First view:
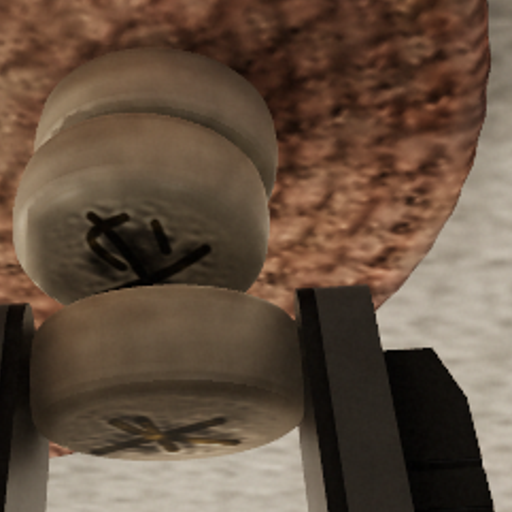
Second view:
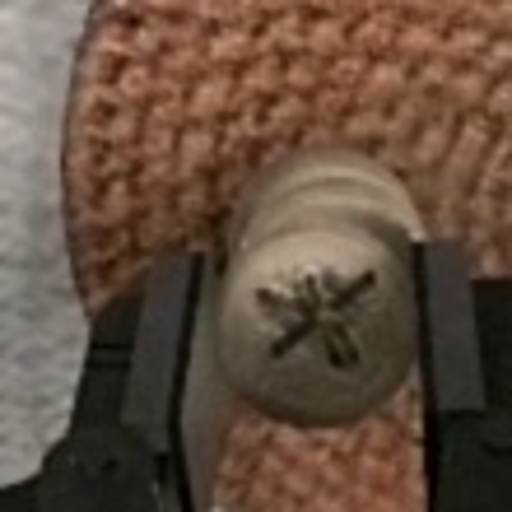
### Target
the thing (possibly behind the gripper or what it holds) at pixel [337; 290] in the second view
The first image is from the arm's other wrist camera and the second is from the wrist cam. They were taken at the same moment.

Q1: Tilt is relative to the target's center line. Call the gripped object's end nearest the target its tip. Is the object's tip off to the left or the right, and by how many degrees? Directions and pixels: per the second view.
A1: The right, 3.3°

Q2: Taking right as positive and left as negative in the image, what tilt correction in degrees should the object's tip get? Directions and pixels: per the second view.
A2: -3.3°

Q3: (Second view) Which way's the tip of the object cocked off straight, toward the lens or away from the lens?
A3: Away

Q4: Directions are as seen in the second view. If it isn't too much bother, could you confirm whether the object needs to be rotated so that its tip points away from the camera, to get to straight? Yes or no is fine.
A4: No

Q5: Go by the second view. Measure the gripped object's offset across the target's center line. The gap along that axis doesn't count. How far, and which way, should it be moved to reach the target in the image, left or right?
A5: 3.0 mm right

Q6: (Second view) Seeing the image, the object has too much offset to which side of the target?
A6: The left

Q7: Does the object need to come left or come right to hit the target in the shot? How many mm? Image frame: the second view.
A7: Right, 3.0 mm

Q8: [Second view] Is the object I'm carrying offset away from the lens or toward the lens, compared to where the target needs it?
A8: It's offset toward the lens.

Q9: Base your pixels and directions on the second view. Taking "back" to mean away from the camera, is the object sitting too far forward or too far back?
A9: too far forward

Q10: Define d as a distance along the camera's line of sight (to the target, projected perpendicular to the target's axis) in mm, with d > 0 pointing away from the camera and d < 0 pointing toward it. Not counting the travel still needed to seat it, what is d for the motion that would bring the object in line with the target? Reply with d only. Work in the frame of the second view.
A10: 0.6
